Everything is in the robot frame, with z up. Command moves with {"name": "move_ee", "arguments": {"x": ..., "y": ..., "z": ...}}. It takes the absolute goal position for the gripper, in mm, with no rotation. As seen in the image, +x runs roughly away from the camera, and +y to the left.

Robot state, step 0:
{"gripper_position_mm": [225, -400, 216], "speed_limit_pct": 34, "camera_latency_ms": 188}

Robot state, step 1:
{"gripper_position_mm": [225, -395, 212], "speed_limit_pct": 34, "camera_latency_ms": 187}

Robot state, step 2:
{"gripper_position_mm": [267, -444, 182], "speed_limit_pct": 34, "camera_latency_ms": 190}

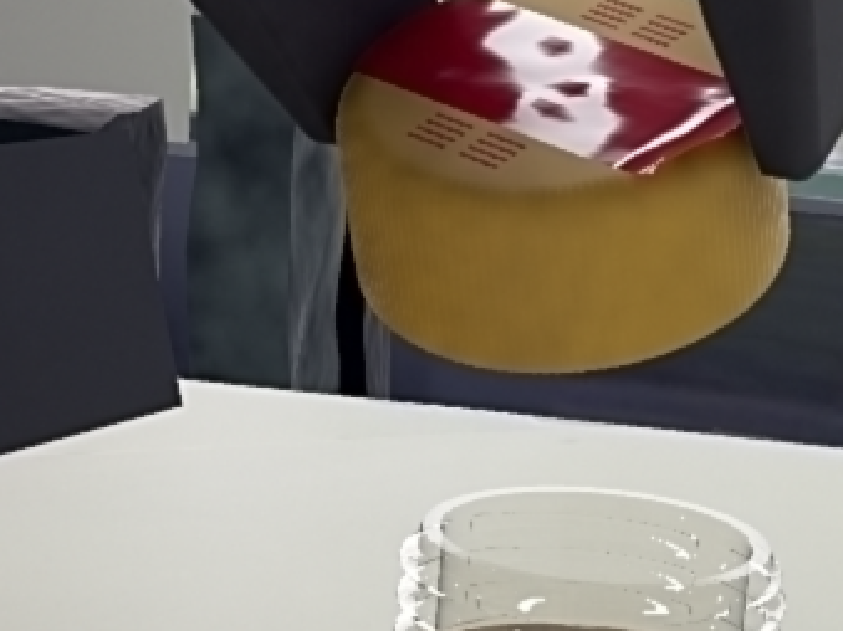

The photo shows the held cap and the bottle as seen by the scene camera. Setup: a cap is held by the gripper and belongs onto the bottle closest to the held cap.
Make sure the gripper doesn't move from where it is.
{"name": "move_ee", "arguments": {"x": 267, "y": -444, "z": 182}}
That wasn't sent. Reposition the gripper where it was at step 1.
{"name": "move_ee", "arguments": {"x": 225, "y": -395, "z": 212}}
